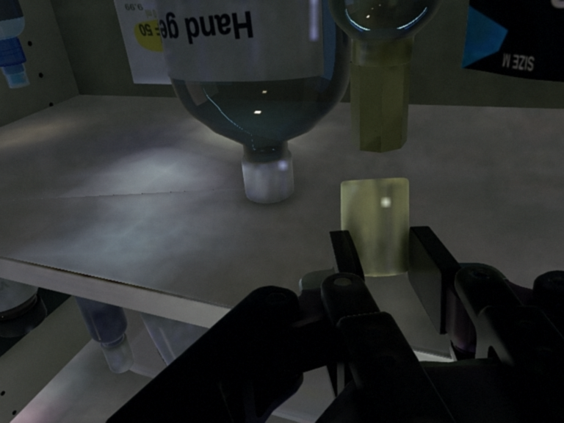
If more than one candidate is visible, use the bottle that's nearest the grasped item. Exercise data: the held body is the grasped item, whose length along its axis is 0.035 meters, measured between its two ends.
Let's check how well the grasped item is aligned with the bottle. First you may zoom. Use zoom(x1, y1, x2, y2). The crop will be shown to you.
zoom(290, 100, 520, 330)
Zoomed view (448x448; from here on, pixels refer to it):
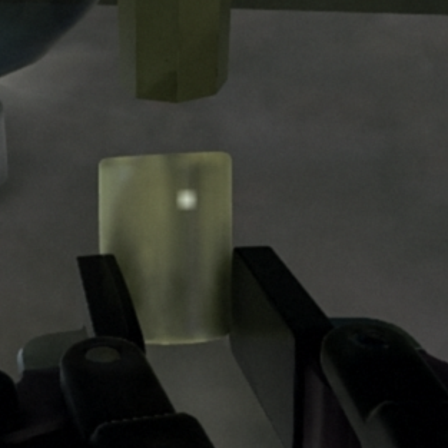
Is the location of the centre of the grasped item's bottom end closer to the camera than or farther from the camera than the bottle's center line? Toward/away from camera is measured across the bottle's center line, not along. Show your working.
Leading end at x=163, y=155, bottle at x=173, y=82
Gap along the axis ≈ 10.0 mm
Pushed straight on, it lands at x=164, y=106
Its miss has a component of 24.0 px closer to the camera
Scale that way ≈ 2.02 px/mm
Offset = 24.0 / 2.02 = 11.9 mm
=> closer
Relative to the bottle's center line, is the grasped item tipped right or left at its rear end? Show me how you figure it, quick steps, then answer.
Leading end at x=163, y=155
30 mm back along its center line: x=169, y=310
If it were straight, that would be at x=162, y=284
The difference has a component of 7.4 px right
At about 5.09 px/mm, that's 7.4 / 5.09 = 1.5 mm
Its rear end leans asin(1.5 / 30) = 3° that way, so its leading end points left
=> right
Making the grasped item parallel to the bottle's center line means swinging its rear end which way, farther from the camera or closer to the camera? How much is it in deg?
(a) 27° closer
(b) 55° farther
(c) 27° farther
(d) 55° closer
c
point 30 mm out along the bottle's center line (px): x=171, y=214
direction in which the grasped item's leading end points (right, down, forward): [-0.05, -1.00, -0.04]
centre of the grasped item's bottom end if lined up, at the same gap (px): x=172, y=129
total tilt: 27°
